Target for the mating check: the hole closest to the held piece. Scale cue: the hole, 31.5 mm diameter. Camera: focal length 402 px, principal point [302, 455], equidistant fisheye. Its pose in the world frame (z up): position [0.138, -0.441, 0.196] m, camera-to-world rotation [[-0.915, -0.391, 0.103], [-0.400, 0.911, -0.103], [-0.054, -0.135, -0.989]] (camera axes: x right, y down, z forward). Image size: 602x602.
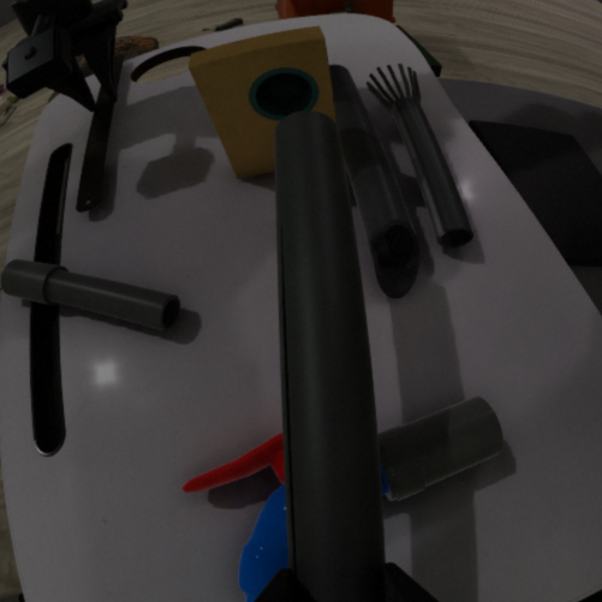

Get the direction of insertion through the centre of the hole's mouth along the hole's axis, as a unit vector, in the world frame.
[0.50, -0.87, 0.00]

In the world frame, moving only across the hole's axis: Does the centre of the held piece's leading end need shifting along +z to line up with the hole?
No

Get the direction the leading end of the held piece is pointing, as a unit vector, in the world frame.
[0.44, -0.90, 0.00]

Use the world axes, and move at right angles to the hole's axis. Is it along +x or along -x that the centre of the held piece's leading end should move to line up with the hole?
+x

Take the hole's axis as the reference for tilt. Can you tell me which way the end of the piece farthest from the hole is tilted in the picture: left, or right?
Left

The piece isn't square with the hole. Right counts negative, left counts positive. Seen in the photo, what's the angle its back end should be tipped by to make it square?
-3°

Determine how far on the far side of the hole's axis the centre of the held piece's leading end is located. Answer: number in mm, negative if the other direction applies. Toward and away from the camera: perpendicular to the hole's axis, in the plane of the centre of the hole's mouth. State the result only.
-15.6

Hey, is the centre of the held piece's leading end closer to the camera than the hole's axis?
Yes

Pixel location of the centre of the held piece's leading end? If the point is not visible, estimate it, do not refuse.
[306, 134]

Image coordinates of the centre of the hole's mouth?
[284, 95]

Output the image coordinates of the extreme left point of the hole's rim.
[256, 100]

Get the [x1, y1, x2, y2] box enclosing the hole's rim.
[255, 73, 312, 115]

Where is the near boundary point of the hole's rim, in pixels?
[279, 73]

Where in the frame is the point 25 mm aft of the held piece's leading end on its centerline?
[309, 168]

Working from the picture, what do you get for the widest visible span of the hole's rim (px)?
57

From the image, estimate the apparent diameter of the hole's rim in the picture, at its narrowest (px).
43

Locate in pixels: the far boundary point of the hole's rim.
[288, 115]

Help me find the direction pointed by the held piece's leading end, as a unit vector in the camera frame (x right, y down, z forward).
[-0.05, -0.99, 0.13]

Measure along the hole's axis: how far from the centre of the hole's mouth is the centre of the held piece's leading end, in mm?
65.8 mm

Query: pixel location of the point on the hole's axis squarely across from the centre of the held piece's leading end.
[295, 161]

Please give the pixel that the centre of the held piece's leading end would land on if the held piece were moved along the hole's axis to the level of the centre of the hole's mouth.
[292, 71]
